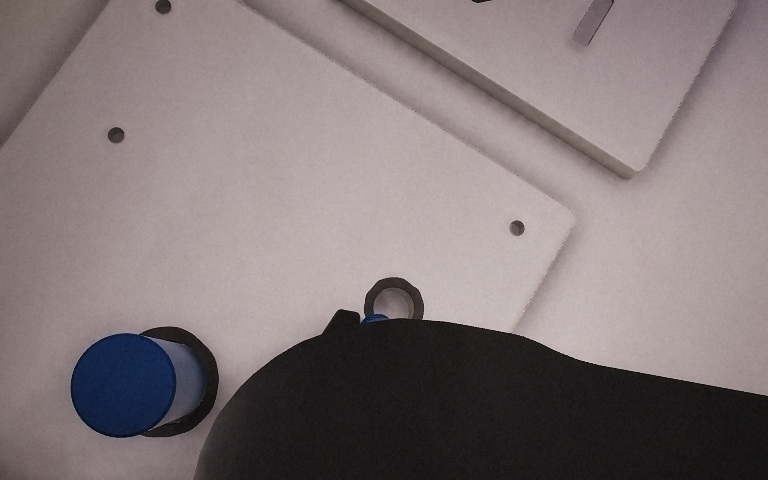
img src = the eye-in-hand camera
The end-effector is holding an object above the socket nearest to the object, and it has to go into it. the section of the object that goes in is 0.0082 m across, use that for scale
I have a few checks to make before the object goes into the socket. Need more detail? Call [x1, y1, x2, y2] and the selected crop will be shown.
[250, 230, 430, 410]
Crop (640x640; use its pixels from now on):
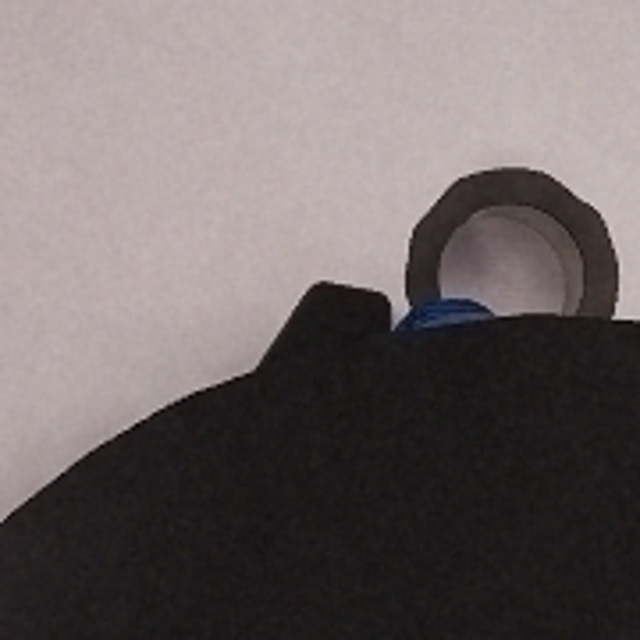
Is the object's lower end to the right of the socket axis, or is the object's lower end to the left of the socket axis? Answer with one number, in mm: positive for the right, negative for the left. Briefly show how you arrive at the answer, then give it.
Leading end at [449, 367], socket at [513, 276]
Gap along the axis ≈ 1.5 mm
Pushed straight in, it lands at [447, 368]
Its miss has a component of 65.5 px to the left
Scale that way ≈ 16.87 px/mm
Offset = 65.5 / 16.87 = 3.9 mm
Final answer: -3.9
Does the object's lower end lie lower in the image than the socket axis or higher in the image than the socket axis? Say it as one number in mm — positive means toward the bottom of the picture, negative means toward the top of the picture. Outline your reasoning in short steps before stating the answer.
Leading end at [449, 367], socket at [513, 276]
Gap along the axis ≈ 1.5 mm
Pushed straight in, it lands at [447, 368]
Its miss has a component of 91.8 px toward the bottom of the picture
Scale that way ≈ 17.01 px/mm
Offset = 91.8 / 17.01 = 5.4 mm
Final answer: 5.4
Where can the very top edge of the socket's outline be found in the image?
[512, 201]
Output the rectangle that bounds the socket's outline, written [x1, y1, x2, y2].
[438, 202, 587, 351]
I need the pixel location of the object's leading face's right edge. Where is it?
[521, 367]
